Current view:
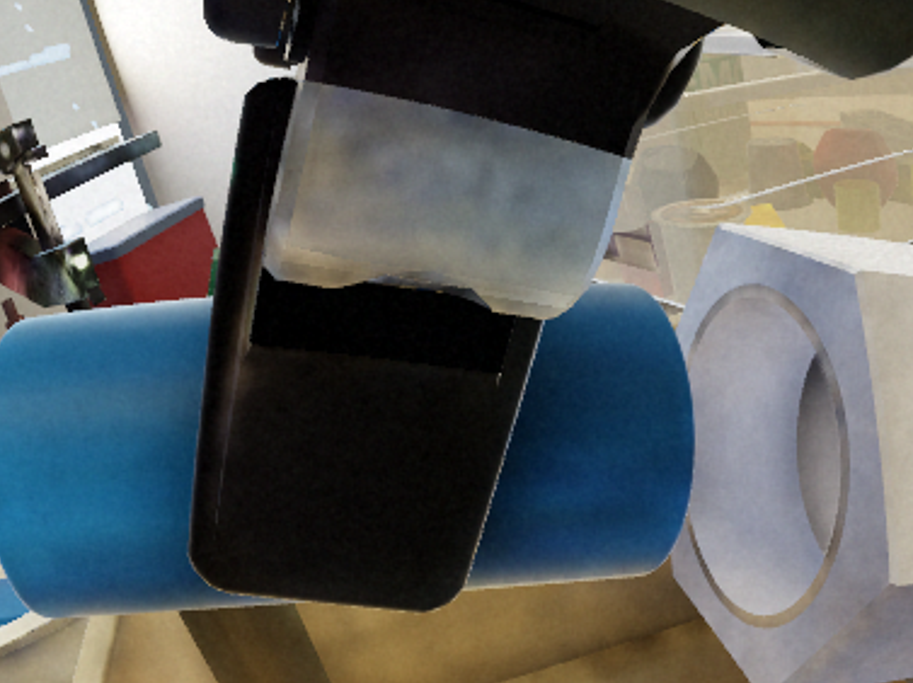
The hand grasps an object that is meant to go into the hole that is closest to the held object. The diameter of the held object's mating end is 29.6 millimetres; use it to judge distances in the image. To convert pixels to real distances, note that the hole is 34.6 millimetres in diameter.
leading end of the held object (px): (636, 429)
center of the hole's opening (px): (748, 456)
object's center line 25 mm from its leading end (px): (390, 441)
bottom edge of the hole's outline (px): (750, 613)

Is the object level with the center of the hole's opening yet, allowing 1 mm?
no
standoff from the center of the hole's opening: 13.9 mm
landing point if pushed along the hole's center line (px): (754, 426)

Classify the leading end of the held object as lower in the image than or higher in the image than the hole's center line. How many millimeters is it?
higher, 3.2 mm

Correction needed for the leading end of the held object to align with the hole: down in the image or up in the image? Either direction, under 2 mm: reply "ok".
down
